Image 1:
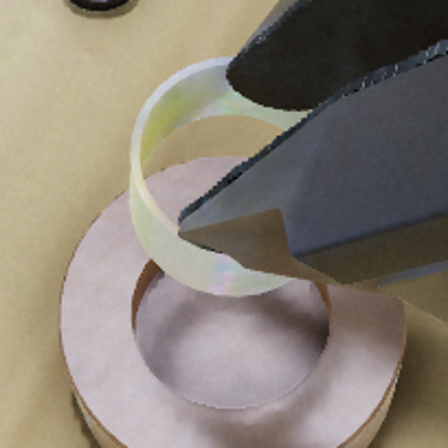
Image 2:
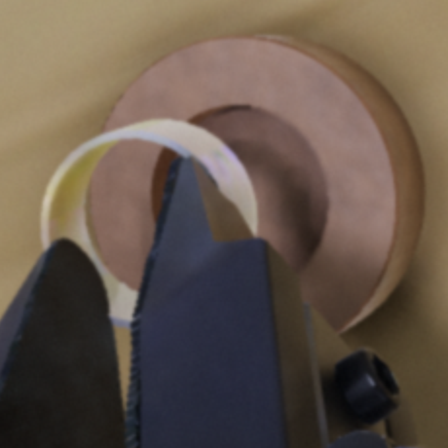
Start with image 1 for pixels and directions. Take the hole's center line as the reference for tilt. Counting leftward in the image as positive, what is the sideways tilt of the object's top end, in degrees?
-5°

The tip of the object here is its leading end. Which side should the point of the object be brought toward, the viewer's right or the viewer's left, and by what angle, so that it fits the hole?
The viewer's right, 5°

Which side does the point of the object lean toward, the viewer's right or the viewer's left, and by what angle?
The viewer's left, 5°

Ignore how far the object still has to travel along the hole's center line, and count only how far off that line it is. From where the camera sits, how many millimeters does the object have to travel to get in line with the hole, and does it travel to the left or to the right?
0.7 mm, to the left

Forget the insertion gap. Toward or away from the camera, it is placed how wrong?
Too far away from the camera

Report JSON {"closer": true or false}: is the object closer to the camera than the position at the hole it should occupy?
{"closer": false}
